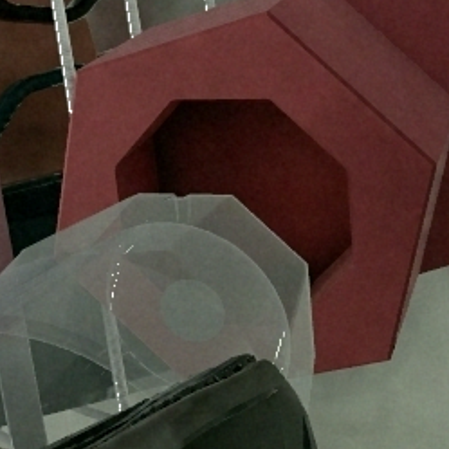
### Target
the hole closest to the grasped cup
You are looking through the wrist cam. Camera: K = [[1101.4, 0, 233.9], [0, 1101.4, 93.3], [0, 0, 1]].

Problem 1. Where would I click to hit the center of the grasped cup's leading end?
[196, 304]

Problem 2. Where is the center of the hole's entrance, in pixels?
[231, 215]

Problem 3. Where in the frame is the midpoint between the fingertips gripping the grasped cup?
[206, 353]

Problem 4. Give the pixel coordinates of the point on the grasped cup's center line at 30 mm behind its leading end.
[139, 384]

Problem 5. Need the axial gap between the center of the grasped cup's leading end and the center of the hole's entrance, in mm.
31.7 mm

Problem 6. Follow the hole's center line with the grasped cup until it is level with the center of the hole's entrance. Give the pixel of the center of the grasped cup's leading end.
[243, 239]

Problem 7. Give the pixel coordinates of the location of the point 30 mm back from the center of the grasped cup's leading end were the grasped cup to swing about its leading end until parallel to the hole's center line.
[138, 385]

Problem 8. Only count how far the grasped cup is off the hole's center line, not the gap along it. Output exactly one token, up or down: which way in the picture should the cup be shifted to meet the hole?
up

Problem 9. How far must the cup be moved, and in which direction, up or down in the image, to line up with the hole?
5.2 mm up

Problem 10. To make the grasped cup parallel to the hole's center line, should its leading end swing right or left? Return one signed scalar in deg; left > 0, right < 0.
0

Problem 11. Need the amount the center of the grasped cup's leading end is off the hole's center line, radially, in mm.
5.9 mm
